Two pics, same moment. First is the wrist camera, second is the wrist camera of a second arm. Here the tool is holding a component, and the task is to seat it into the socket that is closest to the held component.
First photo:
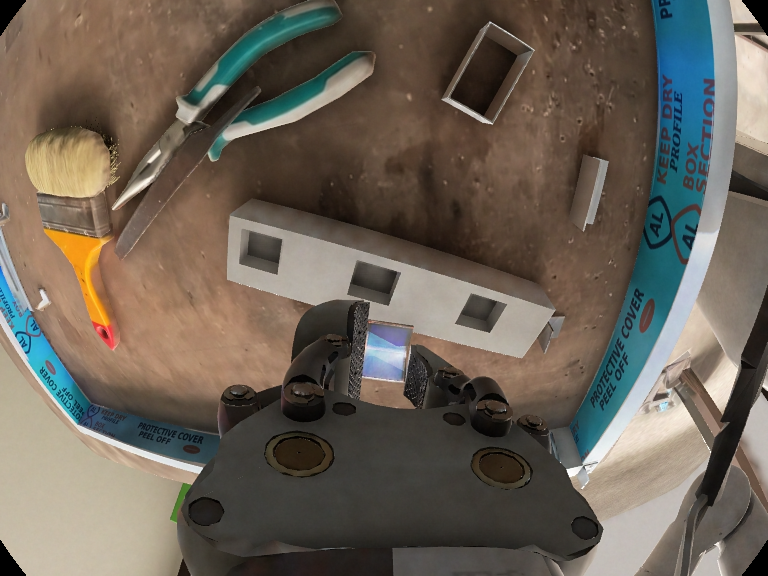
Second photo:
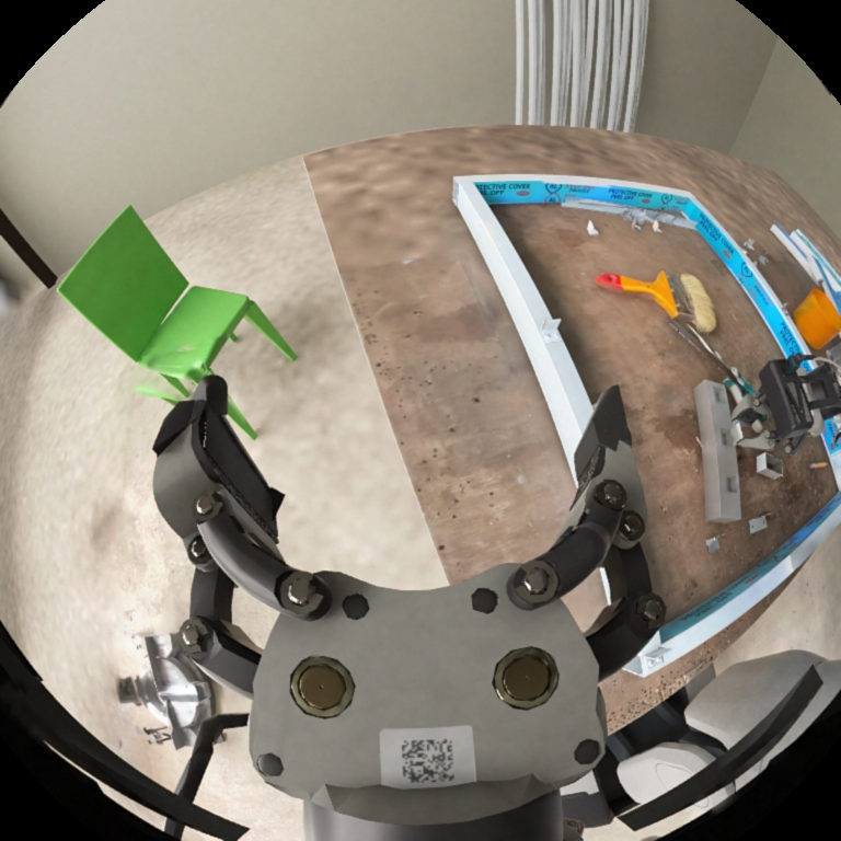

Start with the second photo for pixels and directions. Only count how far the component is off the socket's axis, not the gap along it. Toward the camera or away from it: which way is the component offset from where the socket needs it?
Toward
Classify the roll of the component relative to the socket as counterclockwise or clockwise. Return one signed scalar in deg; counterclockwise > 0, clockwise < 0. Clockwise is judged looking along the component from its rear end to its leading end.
+8
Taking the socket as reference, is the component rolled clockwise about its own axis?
no
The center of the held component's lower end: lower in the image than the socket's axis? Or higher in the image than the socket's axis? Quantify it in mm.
6 mm lower
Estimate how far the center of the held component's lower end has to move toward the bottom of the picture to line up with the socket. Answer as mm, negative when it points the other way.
-6
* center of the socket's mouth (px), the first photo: x=373, y=283
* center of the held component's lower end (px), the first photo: x=387, y=337
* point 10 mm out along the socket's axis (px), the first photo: x=371, y=294
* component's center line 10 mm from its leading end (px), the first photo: x=386, y=352
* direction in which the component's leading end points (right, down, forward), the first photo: [0.06, -0.58, 0.81]
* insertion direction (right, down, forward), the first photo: [0.05, -0.53, 0.85]
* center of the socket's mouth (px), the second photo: x=726, y=437
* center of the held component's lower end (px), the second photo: x=736, y=436
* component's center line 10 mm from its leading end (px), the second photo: x=740, y=433
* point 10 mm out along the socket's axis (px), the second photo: x=731, y=434
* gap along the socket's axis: 28 mm
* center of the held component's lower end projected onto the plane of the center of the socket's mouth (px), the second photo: x=722, y=444
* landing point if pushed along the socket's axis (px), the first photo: x=389, y=303
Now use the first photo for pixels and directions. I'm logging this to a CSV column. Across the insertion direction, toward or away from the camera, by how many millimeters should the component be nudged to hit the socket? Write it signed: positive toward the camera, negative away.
12
